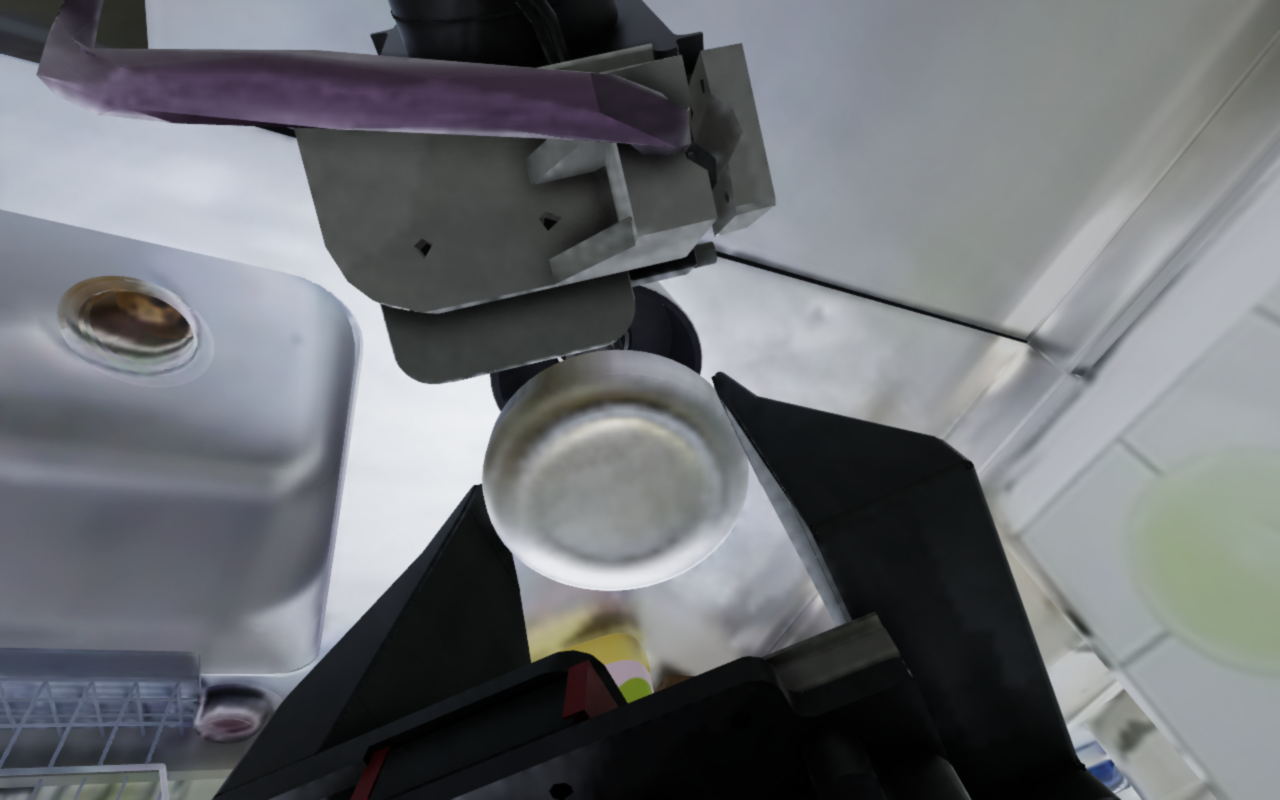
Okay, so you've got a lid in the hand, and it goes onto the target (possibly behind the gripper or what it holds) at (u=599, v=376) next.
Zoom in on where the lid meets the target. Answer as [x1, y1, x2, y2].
[370, 120, 850, 600]
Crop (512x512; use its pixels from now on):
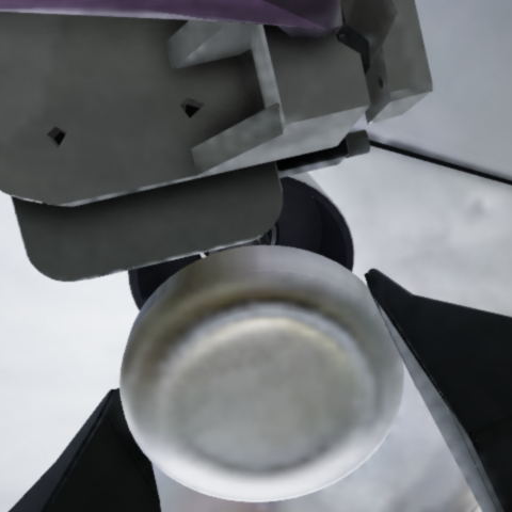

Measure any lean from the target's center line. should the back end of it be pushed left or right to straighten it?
right

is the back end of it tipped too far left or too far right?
left

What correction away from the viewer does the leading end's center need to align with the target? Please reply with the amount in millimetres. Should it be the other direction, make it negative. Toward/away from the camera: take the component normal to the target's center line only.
-5.3

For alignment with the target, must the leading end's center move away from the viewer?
no

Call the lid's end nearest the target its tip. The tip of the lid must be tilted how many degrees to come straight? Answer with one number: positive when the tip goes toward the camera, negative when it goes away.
+11°
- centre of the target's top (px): (244, 273)
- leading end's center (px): (262, 369)
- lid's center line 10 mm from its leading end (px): (265, 394)
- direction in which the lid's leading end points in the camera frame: [-0.09, -0.47, 0.88]
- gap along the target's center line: 32.0 mm
